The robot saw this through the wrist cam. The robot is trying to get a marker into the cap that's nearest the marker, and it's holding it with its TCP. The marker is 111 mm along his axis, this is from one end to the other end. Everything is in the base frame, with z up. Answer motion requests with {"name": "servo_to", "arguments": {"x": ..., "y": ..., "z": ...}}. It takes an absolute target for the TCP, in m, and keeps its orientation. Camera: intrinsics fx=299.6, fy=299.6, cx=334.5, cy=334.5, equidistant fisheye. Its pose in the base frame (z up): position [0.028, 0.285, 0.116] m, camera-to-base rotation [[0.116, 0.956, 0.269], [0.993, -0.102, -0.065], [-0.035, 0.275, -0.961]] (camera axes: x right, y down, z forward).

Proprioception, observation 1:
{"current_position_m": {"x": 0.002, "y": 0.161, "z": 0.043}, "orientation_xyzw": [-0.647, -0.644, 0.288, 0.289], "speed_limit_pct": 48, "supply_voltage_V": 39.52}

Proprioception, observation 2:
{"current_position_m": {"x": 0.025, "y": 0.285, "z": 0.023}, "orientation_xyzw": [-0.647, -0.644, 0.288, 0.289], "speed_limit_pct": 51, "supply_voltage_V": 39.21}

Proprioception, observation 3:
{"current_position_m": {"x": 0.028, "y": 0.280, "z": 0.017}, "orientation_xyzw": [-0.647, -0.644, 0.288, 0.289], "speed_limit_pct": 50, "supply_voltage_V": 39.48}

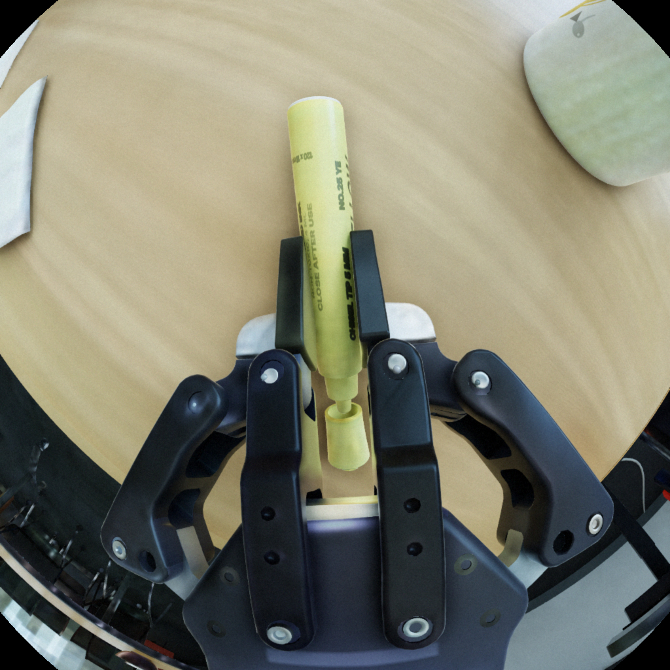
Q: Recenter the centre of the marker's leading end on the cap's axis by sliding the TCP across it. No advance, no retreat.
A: {"name": "servo_to", "arguments": {"x": 0.028, "y": 0.279, "z": 0.010}}
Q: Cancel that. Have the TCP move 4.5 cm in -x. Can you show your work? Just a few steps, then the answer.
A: Now at {"x": 0.028, "y": 0.280, "z": 0.017}
Move by {"x": -0.045, "y": 0.000, "z": 0.000}
x: 0.028 - 0.045 = -0.017
y: 0.280 + 0.000 = 0.280
z: 0.017 + 0.000 = 0.017
So: {"name": "servo_to", "arguments": {"x": -0.017, "y": 0.280, "z": 0.017}}
